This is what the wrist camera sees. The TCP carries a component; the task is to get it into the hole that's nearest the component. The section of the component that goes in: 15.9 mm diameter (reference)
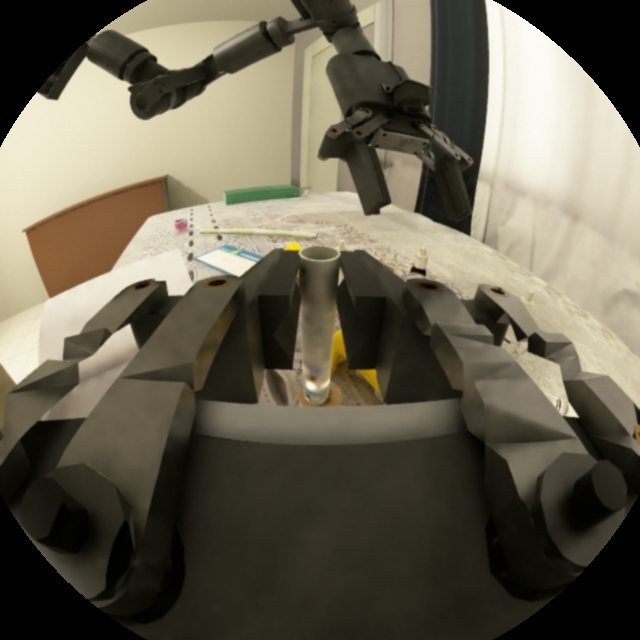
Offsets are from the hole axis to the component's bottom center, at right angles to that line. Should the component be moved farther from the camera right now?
Yes

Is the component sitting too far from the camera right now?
No
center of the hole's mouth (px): (320, 395)
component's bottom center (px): (315, 397)
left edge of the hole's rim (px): (307, 394)
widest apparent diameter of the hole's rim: 26 px
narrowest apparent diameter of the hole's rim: 20 px
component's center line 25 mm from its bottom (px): (316, 373)
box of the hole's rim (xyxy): [307, 385, 333, 405]
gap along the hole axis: 2.0 mm
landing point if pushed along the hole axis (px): (315, 399)
